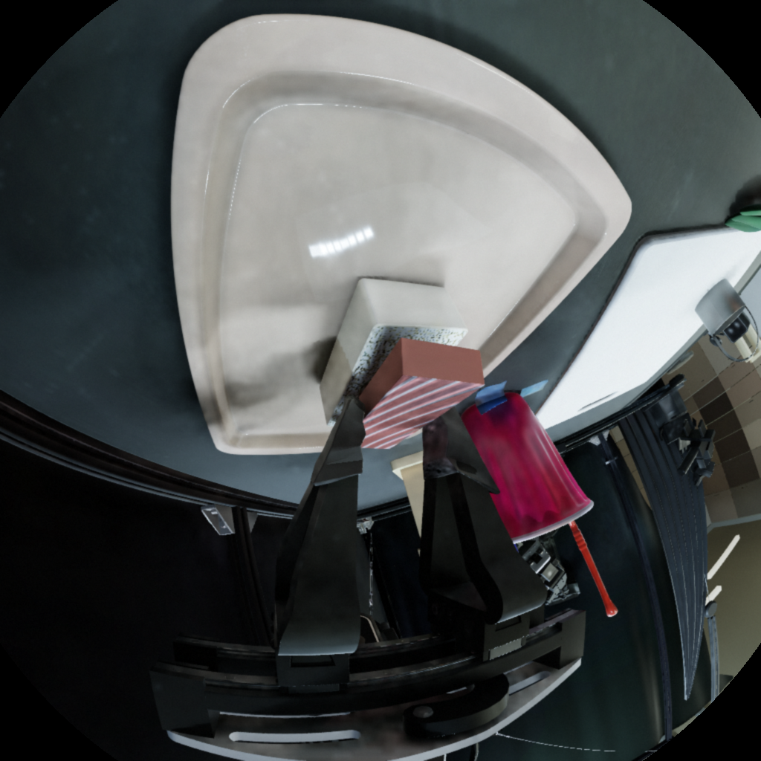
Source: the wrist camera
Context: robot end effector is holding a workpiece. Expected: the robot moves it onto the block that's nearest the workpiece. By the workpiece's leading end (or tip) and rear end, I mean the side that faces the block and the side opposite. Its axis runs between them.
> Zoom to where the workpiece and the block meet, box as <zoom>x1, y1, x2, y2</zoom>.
<zoom>310, 220, 560, 470</zoom>
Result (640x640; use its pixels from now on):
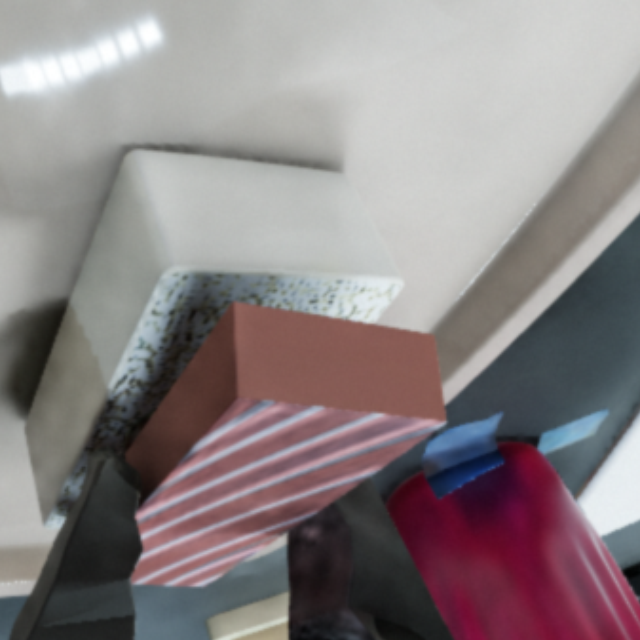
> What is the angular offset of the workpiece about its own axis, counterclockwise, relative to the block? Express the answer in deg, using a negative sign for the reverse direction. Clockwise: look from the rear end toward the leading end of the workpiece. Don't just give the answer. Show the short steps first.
Across its leading end, its midline runs from (128, 445) to (289, 460)
Matched to the block, that would run from (130, 443) to (286, 462)
So it's rolled about 4° counterclockwise
Answer: 4
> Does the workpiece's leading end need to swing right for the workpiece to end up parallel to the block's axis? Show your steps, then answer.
Leading end at (212, 453)
10 mm back along its center line: (215, 520)
If it were straight, that would be at (231, 516)
The difference has a component of 16.9 px left
At about 7.23 px/mm, that's 16.9 / 7.23 = 2.3 mm
Its rear end leans asin(2.3 / 10) = 13° that way, so its leading end points right
Answer: no
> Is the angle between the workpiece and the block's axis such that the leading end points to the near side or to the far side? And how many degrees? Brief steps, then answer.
Leading end at (212, 453)
10 mm back along its center line: (215, 520)
If it were straight, that would be at (231, 516)
The difference has a component of 1.0 px to the far side
At about 2.48 px/mm, that's 1.0 / 2.48 = 0.4 mm
Its rear end leans asin(0.4 / 10) = 2° that way, so its leading end points to the near side
Answer: 2° to the near side
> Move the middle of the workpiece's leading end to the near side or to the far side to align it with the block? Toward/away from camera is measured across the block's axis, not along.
far side
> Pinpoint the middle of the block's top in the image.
(199, 430)
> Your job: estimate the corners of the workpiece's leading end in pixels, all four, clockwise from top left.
(231, 299), (436, 334), (202, 532), (75, 524)
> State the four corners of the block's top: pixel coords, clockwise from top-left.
(173, 272), (414, 287), (213, 520), (38, 536)
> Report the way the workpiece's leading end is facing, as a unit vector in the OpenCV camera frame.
[-0.03, -0.91, 0.42]
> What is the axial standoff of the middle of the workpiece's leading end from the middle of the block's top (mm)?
7.9
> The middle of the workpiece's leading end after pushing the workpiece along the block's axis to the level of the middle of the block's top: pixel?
(197, 406)
